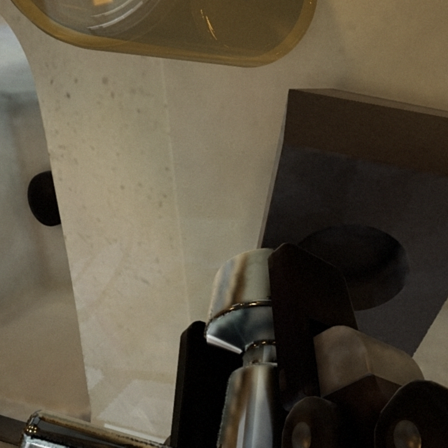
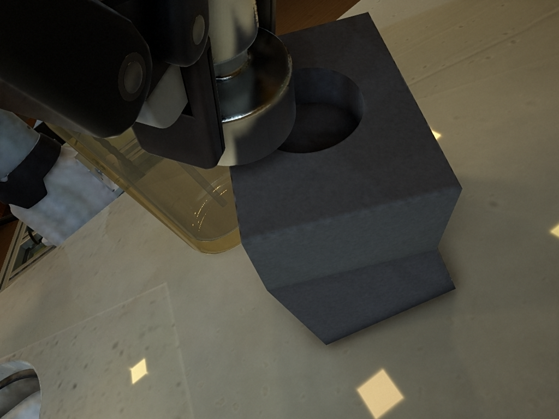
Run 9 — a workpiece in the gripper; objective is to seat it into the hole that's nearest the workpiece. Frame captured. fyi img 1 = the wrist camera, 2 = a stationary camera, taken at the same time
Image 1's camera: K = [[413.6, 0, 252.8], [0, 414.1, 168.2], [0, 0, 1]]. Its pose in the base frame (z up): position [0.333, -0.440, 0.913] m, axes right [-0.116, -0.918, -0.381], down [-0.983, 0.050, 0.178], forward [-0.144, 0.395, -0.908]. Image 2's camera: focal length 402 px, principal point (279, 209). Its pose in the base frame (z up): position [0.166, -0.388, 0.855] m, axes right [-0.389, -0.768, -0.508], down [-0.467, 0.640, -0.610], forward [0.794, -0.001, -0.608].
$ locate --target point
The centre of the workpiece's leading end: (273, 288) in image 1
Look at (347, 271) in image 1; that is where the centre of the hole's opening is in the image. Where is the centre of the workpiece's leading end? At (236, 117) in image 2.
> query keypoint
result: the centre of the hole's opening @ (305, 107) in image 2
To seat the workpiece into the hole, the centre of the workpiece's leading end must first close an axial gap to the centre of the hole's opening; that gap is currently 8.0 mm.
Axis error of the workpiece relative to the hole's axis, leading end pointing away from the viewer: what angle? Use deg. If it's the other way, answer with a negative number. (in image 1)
-4
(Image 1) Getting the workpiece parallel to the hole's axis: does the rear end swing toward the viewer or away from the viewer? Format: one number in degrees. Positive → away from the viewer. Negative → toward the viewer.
-4
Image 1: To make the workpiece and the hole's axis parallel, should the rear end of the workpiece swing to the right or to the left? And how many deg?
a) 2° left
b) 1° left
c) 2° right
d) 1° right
a
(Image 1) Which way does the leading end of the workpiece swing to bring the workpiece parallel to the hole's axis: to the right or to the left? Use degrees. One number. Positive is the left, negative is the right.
-2
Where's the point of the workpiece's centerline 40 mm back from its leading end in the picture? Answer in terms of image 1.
(268, 436)
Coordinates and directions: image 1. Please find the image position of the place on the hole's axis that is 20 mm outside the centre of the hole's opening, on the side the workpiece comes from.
(353, 326)
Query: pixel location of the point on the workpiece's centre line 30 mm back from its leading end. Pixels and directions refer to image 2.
(211, 31)
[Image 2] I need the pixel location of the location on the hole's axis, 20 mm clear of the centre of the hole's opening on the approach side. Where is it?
(298, 55)
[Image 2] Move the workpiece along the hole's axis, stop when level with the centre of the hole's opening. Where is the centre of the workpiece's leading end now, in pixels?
(242, 135)
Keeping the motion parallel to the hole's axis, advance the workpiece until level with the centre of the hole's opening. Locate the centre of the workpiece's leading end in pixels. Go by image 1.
(275, 268)
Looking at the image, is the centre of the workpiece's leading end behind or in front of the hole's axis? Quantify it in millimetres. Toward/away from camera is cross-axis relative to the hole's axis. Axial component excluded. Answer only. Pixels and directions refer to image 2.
In front, 5.1 mm
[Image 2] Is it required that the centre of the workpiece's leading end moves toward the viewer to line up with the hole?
No
